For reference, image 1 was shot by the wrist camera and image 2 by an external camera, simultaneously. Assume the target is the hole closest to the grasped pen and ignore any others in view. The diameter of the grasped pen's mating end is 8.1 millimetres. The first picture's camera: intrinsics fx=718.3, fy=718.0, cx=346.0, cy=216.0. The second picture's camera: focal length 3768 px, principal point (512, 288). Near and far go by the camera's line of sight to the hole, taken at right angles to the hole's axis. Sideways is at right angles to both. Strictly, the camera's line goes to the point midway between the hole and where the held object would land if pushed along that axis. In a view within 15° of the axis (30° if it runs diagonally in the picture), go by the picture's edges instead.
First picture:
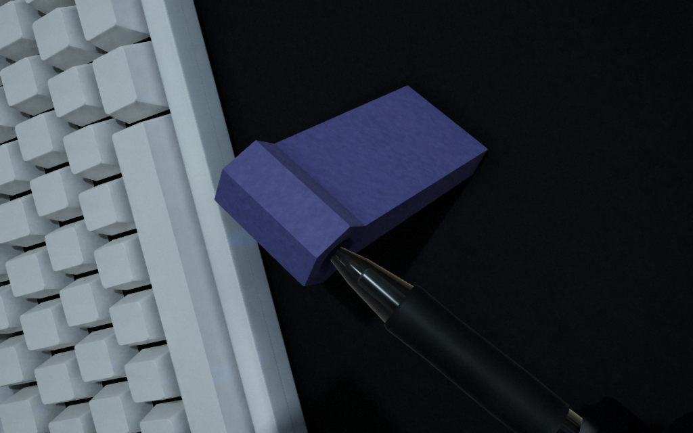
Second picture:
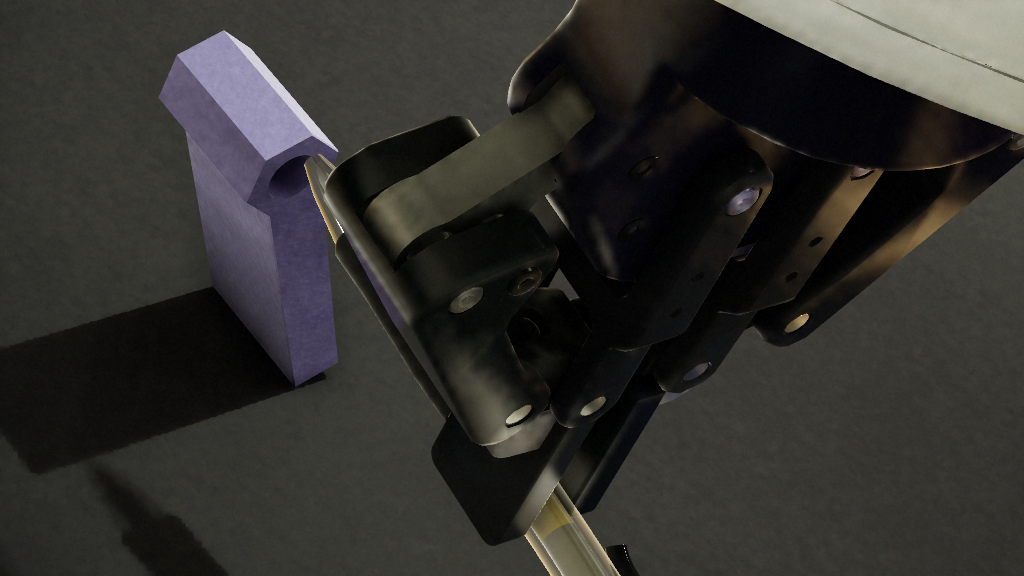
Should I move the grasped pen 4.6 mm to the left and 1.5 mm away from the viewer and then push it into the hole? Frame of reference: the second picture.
Not yet. Swing the grasped pen's rear end 6.3 deg to the right and 7.6 deg toward the viewer, pivoting on its leading end. Then make that move, and slide it straight in.

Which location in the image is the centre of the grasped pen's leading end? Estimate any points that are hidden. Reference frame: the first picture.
(335, 253)

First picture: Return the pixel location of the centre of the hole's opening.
(336, 255)

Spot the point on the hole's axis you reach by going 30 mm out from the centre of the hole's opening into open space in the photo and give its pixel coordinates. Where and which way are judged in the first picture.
(439, 352)

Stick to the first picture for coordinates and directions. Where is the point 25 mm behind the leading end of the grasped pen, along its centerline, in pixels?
(431, 328)

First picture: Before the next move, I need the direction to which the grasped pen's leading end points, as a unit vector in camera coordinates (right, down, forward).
[-0.78, -0.61, 0.16]

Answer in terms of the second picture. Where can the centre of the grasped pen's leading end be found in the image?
(313, 160)

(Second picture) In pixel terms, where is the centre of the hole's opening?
(292, 177)

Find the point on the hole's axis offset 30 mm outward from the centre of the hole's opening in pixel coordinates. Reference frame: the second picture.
(386, 288)

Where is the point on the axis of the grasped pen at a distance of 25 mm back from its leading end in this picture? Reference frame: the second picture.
(384, 269)

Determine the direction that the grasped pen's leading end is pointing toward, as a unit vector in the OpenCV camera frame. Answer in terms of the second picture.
[-0.52, -0.77, 0.38]

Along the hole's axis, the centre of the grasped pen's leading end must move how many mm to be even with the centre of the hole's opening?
1.1 mm

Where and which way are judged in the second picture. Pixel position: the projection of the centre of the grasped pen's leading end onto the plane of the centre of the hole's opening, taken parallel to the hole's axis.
(309, 156)

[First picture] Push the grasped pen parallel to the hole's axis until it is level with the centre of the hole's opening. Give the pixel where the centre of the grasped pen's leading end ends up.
(332, 250)

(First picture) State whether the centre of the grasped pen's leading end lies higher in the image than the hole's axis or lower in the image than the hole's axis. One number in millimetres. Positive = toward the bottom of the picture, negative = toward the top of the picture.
-0.3

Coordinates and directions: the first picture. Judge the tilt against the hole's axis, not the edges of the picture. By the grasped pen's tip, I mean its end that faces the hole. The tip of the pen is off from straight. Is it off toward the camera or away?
toward

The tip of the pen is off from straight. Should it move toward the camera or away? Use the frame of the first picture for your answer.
away

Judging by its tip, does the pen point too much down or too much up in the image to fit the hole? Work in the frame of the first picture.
down

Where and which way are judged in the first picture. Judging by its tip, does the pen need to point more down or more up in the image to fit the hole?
up
